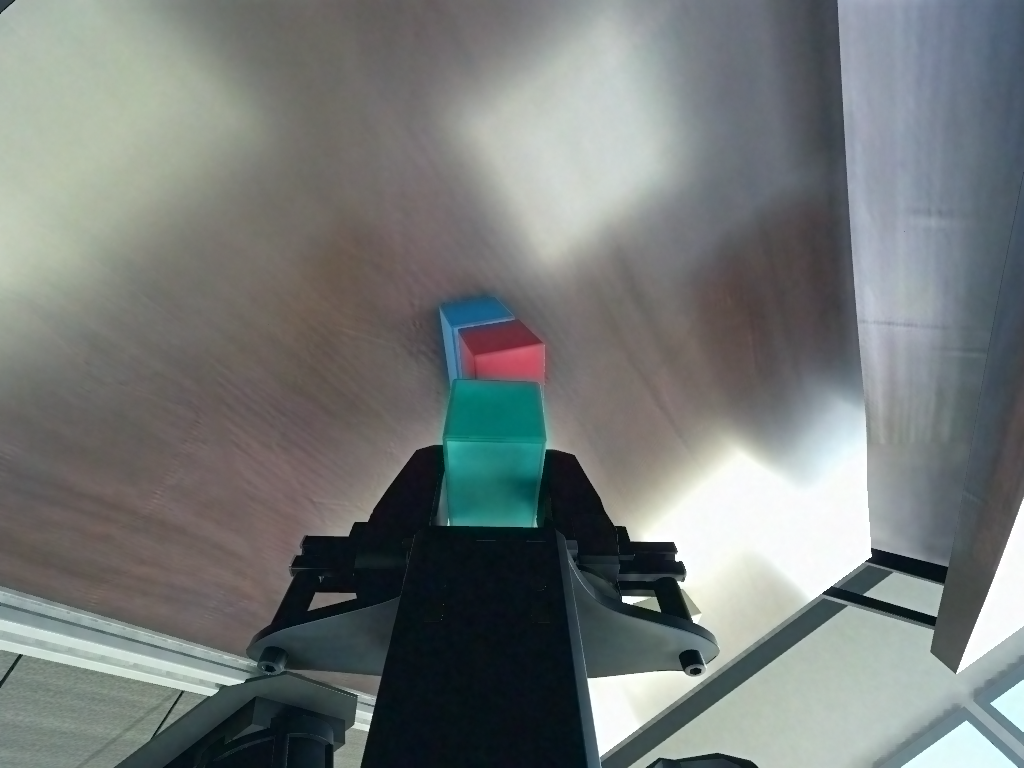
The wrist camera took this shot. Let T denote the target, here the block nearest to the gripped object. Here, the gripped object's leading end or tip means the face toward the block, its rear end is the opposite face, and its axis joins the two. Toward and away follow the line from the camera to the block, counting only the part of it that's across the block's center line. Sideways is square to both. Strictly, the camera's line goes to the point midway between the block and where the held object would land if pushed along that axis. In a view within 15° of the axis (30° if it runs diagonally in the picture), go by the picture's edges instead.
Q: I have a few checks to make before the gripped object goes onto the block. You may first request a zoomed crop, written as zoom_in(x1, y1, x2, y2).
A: zoom_in(340, 330, 620, 610)
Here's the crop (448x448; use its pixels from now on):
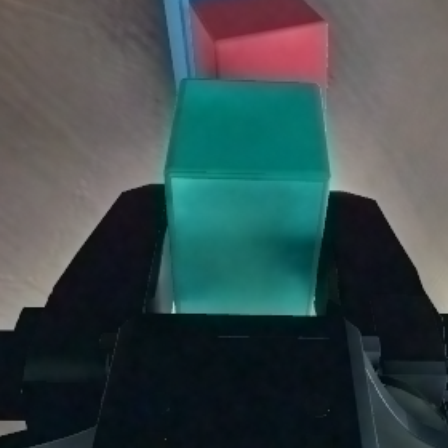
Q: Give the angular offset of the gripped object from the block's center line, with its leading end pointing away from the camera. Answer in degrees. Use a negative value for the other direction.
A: -1
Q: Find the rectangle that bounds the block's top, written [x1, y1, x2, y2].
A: [214, 20, 332, 236]
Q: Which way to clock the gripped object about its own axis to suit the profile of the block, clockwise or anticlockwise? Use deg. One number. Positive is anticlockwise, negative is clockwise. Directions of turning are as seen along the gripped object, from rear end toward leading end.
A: 2
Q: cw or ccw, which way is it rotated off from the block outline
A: cw
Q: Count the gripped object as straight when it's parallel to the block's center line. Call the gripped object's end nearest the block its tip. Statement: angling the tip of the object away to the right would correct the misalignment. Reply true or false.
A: false
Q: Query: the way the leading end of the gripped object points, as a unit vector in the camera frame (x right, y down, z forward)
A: [-0.01, -0.63, 0.78]
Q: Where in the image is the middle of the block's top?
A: (276, 135)
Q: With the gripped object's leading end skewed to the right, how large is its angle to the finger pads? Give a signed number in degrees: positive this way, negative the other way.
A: 0
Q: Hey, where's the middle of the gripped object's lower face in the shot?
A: (247, 177)
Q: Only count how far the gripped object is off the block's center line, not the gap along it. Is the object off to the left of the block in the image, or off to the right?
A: It's off to the left.
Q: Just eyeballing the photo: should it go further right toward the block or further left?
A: It should go further right.
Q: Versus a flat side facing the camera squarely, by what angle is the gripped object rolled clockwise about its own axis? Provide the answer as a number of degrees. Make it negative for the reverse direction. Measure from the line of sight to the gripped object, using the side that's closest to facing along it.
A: 0
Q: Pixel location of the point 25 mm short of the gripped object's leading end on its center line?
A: (245, 266)
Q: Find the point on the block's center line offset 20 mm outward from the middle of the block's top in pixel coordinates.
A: (305, 180)
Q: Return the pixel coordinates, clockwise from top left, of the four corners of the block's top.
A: (214, 40), (332, 20), (326, 211), (228, 236)
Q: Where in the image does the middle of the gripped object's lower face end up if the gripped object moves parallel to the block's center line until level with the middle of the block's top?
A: (230, 143)
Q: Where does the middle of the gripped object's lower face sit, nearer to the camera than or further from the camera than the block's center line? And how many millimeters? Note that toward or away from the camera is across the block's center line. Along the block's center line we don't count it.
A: nearer, 5 mm
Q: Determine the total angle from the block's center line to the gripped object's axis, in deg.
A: 21°
